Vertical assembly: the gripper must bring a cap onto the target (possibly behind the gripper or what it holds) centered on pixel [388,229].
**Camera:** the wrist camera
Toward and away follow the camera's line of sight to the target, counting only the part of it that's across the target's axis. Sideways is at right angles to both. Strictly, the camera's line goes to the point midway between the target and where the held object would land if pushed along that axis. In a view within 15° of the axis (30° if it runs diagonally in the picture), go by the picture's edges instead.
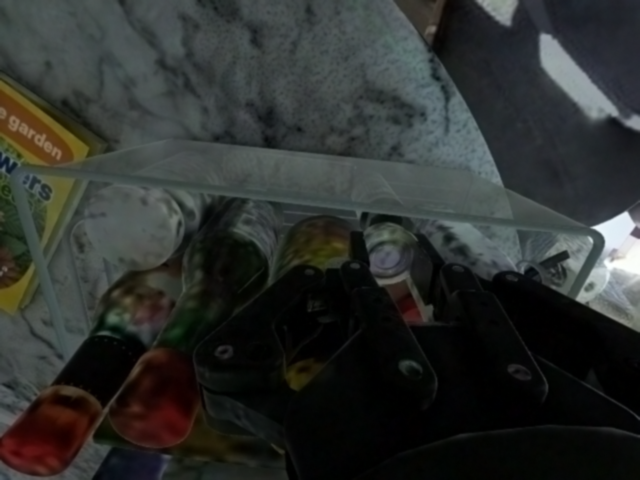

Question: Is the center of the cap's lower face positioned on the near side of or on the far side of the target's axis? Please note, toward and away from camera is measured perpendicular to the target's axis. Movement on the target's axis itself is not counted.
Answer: Far side
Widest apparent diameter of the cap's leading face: 53 px
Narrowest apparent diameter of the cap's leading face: 43 px
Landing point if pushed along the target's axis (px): (381, 239)
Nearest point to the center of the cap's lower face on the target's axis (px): (390, 233)
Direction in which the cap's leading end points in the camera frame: [0.02, -0.54, 0.84]
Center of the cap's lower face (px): (383, 244)
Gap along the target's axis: 0.66 cm
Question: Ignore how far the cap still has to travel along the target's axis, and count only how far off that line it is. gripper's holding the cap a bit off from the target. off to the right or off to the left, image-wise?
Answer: to the left
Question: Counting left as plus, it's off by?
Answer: 6.1 mm
